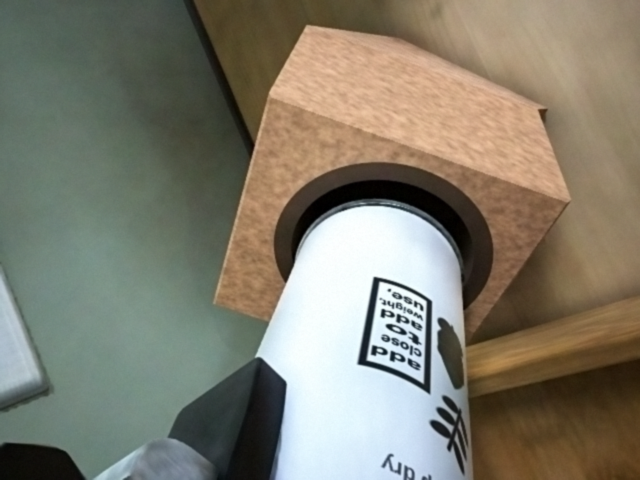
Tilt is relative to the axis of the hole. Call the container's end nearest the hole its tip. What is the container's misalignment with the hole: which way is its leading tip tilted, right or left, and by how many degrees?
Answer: Right, 2.1 degrees
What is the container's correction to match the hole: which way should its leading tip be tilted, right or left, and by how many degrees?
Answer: Left, 2.1 degrees
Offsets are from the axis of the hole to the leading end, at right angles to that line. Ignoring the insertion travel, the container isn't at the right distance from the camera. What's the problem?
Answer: It's too far from the camera.
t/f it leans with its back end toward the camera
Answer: true
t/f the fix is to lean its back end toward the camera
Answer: false
